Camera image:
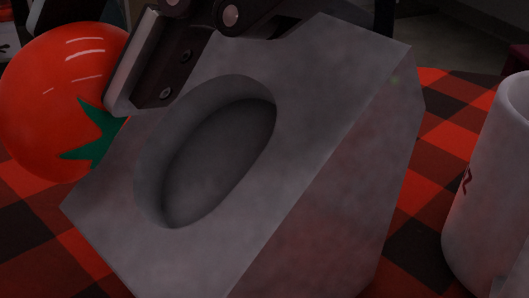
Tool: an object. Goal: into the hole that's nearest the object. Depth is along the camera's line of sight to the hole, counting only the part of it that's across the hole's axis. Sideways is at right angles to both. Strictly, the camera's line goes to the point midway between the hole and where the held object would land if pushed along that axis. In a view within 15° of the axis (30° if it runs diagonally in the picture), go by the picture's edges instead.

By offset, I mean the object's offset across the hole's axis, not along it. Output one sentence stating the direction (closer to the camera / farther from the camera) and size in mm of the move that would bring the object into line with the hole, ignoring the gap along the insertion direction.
Move it 38.3 mm closer to the camera.
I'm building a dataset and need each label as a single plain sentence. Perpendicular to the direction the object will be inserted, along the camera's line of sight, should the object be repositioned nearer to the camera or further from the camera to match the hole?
It should be repositioned nearer to the camera.
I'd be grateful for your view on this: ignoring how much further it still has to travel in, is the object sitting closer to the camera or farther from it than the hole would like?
farther
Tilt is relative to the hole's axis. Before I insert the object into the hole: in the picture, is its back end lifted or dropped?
Dropped
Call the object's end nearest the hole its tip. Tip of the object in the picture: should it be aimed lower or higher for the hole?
lower
